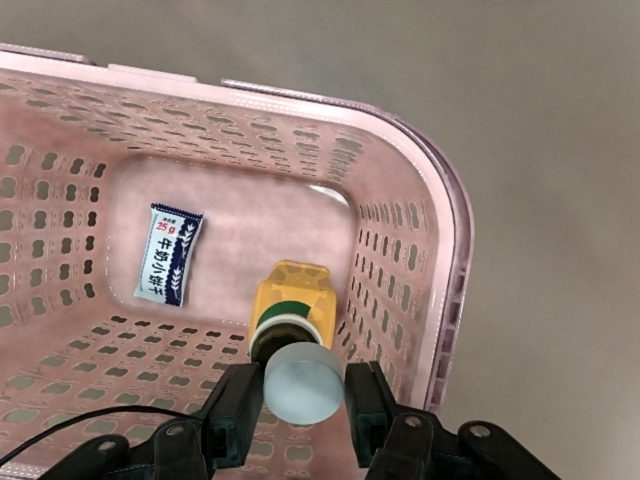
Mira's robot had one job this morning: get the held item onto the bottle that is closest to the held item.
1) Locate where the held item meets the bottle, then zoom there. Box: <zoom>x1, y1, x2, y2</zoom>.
<zoom>180, 260, 390, 470</zoom>
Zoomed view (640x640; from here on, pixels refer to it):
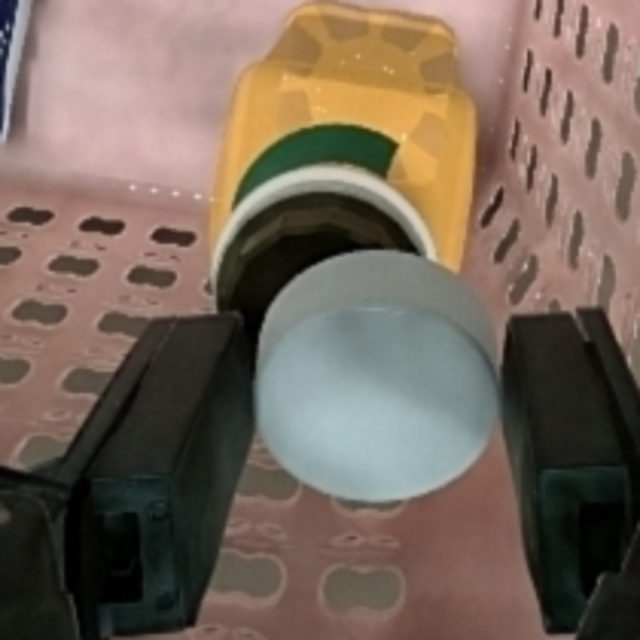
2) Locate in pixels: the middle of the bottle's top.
[317, 317]
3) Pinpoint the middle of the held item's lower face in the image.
[378, 349]
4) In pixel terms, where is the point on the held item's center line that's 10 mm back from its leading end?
[377, 395]
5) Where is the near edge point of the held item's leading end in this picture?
[396, 249]
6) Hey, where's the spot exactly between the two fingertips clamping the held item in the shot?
[380, 364]
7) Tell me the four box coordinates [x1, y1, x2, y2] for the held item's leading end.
[259, 248, 497, 443]
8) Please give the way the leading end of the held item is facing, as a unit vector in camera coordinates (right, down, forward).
[-0.02, -0.31, 0.95]
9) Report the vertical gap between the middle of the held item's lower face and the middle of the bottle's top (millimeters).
6
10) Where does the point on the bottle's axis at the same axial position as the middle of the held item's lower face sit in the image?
[313, 334]
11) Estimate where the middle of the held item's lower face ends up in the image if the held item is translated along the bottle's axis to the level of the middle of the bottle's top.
[380, 332]
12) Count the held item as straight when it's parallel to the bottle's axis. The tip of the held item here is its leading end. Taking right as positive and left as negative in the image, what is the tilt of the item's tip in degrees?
-3°
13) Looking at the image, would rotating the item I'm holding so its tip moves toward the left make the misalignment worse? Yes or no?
Yes
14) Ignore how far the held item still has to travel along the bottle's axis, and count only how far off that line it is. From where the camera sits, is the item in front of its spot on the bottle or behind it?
behind
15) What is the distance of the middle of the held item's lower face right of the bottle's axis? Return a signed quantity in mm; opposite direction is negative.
11
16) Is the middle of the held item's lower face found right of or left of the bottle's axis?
right
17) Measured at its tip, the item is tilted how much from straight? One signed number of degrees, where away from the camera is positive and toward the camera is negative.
-13°
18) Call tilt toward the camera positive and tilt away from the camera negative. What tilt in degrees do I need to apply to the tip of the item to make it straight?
-13°
